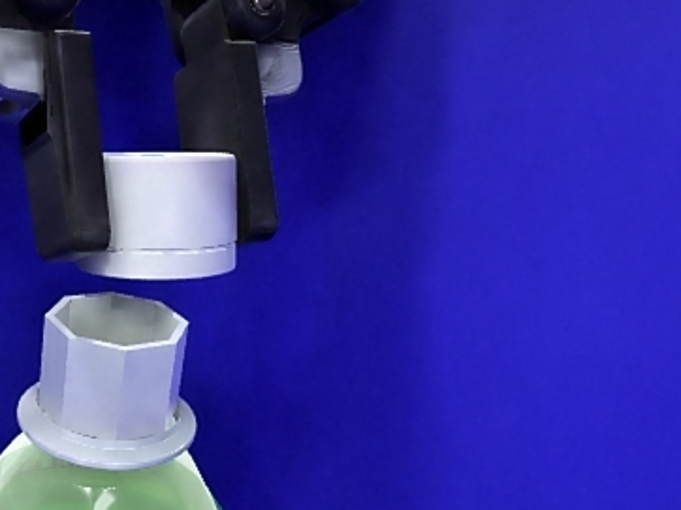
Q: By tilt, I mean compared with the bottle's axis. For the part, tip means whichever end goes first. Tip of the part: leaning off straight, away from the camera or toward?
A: Toward

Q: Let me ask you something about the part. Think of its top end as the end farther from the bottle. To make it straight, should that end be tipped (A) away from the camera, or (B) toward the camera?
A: B

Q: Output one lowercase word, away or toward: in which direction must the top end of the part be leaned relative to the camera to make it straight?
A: toward

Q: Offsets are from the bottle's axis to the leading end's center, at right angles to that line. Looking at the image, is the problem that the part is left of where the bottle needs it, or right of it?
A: It's right of it.

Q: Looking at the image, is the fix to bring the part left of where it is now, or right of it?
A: The fix is to bring it left.

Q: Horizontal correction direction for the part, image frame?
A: left

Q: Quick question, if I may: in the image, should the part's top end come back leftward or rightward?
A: It should come back 7° rightward.

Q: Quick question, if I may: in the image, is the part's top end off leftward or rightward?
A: It is off 7° leftward.

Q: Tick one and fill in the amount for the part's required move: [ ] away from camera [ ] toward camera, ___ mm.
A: Toward camera, 14.6 mm
